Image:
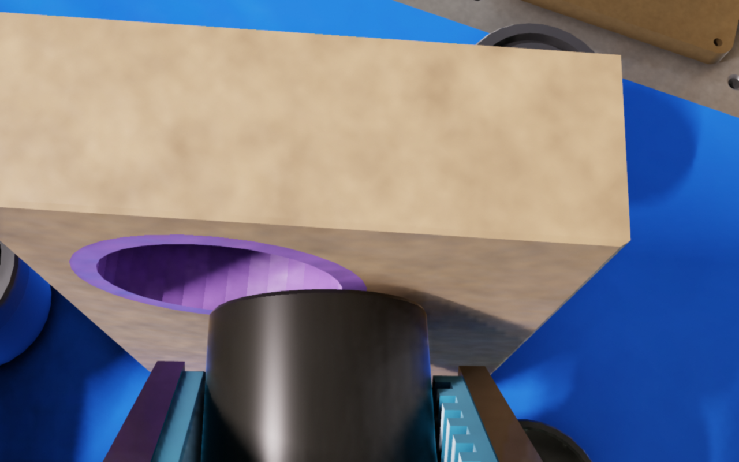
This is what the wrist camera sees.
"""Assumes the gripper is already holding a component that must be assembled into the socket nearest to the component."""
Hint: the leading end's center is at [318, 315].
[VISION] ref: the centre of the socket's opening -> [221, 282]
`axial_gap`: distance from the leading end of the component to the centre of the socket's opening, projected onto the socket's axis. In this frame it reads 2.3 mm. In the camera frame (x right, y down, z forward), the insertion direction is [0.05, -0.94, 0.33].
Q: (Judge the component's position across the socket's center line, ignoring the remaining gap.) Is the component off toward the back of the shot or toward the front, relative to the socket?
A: Toward the back
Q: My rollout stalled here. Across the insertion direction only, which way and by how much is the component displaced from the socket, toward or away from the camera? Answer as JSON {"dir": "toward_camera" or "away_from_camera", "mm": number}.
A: {"dir": "away_from_camera", "mm": 4}
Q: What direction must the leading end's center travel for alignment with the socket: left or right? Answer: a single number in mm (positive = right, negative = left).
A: -13
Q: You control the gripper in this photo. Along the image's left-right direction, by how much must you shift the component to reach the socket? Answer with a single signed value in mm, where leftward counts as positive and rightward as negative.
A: +13 mm
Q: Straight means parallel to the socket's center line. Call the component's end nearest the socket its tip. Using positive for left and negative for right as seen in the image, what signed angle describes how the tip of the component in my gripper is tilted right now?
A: 4.7°
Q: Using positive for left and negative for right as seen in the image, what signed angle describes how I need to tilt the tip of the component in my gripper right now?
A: -4.7°
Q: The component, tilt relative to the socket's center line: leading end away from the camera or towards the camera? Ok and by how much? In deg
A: 0.7 degrees towards
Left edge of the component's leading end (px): [208, 314]
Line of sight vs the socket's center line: 74.9 degrees
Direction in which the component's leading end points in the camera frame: [-0.03, -0.95, 0.31]
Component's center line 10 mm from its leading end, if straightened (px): [312, 389]
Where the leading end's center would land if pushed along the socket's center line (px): [319, 298]
